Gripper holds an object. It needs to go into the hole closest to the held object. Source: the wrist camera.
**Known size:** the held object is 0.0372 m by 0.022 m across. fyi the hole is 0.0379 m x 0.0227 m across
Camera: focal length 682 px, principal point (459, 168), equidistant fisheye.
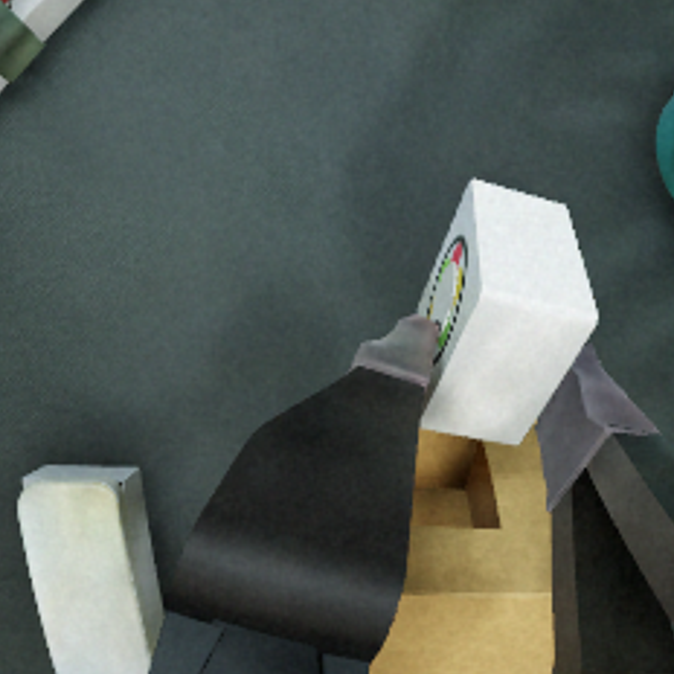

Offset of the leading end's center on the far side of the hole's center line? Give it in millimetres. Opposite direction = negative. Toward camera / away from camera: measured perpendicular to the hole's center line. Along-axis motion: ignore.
-7.6

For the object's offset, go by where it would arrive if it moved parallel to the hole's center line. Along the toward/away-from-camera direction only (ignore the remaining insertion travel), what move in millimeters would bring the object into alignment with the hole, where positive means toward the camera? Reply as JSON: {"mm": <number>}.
{"mm": -7.6}

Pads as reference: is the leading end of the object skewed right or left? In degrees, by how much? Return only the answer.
0 degrees

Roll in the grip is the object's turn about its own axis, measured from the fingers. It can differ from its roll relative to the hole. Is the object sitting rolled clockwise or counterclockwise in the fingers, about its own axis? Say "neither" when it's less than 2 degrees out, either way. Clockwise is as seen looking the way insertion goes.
Counterclockwise

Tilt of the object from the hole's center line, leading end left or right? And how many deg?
11 degrees left

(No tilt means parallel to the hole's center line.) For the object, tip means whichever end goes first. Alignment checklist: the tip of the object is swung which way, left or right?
left

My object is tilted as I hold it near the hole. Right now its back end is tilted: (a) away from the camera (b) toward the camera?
b

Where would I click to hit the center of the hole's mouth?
(447, 474)

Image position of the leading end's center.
(463, 373)

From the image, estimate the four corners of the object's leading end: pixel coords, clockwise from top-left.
(417, 306), (502, 326), (516, 449), (414, 430)

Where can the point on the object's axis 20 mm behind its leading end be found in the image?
(496, 308)

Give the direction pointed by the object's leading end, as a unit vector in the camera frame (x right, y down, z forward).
[-0.33, 0.83, 0.46]

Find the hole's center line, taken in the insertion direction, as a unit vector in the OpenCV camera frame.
[-0.18, 0.95, 0.26]

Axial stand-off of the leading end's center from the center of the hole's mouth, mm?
35.9 mm

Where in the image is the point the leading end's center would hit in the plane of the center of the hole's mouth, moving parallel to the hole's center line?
(436, 492)
